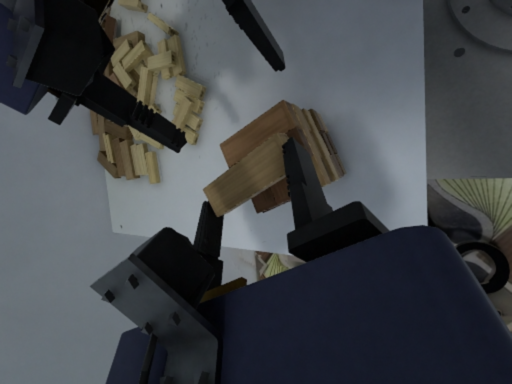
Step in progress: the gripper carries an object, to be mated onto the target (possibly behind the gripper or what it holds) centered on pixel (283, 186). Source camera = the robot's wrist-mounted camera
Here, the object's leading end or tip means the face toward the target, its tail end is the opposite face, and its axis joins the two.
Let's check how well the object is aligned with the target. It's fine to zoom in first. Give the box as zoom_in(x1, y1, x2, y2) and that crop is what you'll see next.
zoom_in(190, 90, 320, 220)
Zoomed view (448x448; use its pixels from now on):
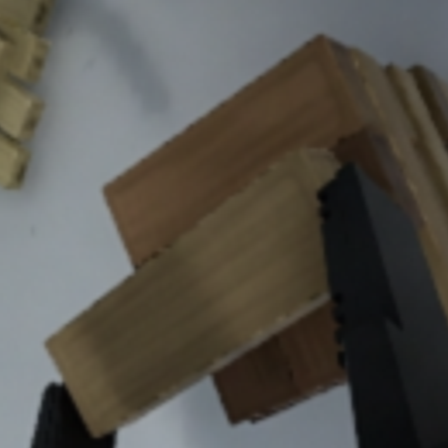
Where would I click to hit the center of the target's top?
(320, 334)
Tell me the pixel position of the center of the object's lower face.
(221, 300)
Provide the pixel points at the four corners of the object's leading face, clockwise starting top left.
(83, 332), (330, 147), (395, 258), (132, 423)
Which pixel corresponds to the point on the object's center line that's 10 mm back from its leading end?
(193, 306)
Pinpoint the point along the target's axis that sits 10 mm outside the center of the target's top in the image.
(301, 338)
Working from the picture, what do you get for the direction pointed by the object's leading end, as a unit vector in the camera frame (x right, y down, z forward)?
[0.50, -0.17, 0.85]
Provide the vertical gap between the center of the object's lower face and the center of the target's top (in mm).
39.8 mm
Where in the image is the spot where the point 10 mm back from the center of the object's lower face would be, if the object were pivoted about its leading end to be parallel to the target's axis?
(191, 303)
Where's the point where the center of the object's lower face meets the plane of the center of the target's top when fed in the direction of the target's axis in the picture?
(311, 290)
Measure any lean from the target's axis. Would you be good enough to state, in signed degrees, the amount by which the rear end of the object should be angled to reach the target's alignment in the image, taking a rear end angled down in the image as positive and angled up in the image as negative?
-4°
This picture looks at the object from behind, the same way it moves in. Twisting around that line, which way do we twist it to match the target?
Clockwise.
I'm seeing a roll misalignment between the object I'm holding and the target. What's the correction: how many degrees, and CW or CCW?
6° CW
